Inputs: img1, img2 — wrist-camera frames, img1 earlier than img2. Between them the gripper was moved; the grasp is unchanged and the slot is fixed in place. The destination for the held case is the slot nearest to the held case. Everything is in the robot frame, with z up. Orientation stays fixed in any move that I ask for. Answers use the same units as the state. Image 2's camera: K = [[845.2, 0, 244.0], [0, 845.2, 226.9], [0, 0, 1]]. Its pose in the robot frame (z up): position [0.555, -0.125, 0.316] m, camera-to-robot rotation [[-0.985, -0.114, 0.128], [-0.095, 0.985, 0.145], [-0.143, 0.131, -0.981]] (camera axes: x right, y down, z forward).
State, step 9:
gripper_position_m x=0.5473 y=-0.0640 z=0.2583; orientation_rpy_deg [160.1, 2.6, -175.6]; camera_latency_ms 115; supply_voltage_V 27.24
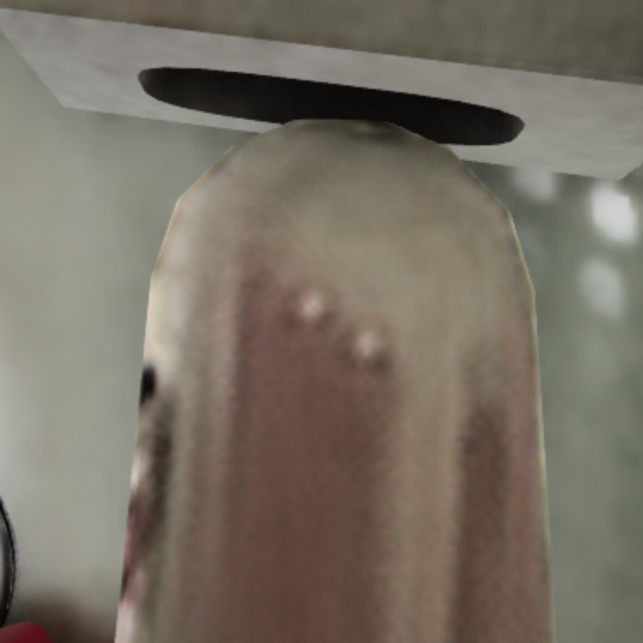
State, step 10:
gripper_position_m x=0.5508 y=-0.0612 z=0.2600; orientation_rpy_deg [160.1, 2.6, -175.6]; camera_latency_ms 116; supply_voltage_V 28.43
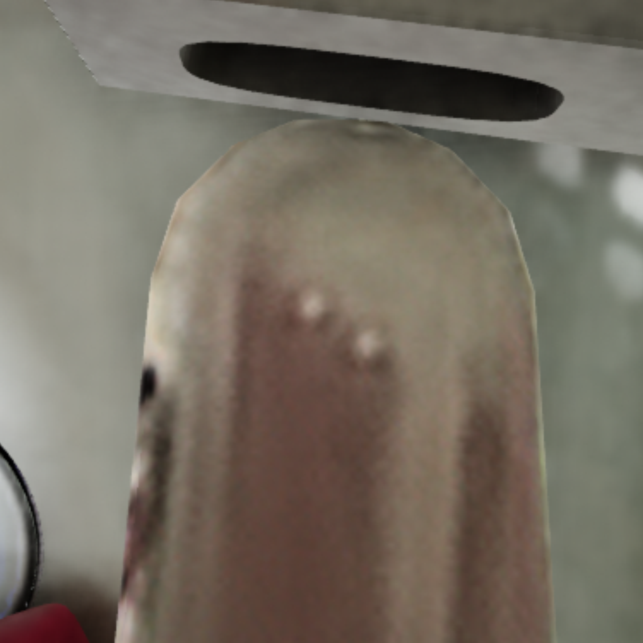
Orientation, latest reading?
[160.1, 2.6, -175.6]
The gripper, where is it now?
x=0.5508 y=-0.0612 z=0.2600
